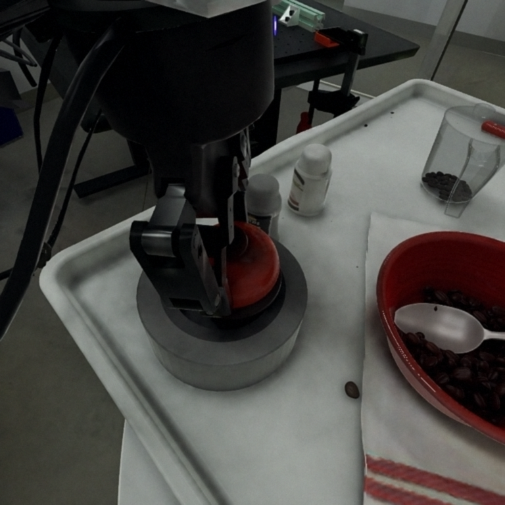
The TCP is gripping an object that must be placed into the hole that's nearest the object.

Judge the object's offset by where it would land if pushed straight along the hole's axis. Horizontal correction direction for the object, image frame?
left
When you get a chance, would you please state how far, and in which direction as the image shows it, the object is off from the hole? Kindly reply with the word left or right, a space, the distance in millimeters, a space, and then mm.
right 6.9 mm
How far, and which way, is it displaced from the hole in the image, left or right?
6.9 mm right
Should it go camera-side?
Yes.
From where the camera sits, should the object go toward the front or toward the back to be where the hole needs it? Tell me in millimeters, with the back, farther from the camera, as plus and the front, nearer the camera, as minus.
-4.2 mm
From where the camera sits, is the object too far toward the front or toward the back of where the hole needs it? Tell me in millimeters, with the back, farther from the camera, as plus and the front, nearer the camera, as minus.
+4.2 mm
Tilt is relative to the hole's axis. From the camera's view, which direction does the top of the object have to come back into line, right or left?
Right
